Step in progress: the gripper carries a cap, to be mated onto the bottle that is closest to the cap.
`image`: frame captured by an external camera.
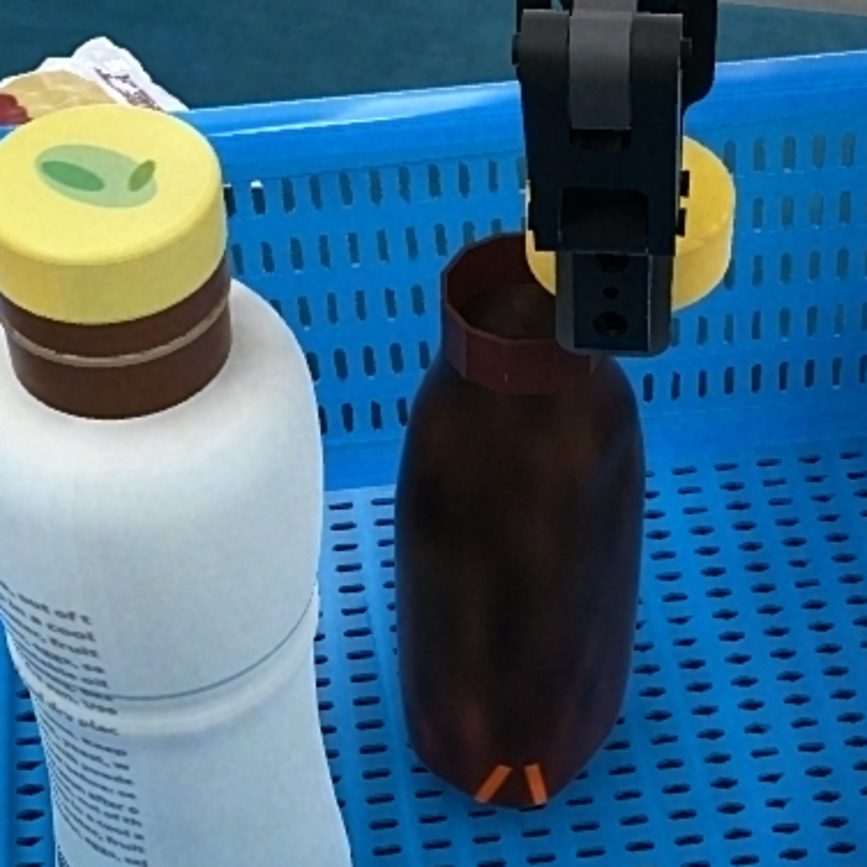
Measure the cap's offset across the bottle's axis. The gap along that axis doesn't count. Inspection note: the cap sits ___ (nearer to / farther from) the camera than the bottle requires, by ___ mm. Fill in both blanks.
Farther from, 4.2 mm
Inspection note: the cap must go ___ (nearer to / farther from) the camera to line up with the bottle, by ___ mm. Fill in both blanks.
Nearer to, 4.2 mm
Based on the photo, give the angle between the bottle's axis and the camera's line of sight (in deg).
48
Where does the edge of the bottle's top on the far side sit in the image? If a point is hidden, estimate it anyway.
(529, 229)
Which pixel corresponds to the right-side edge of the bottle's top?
(612, 289)
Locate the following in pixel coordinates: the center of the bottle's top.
(525, 286)
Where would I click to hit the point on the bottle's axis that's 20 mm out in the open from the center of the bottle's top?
(527, 209)
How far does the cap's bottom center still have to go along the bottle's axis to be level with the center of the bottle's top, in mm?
7.3 mm
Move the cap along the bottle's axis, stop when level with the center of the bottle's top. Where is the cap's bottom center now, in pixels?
(626, 276)
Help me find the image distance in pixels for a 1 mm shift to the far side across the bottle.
3.3
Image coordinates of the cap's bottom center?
(627, 249)
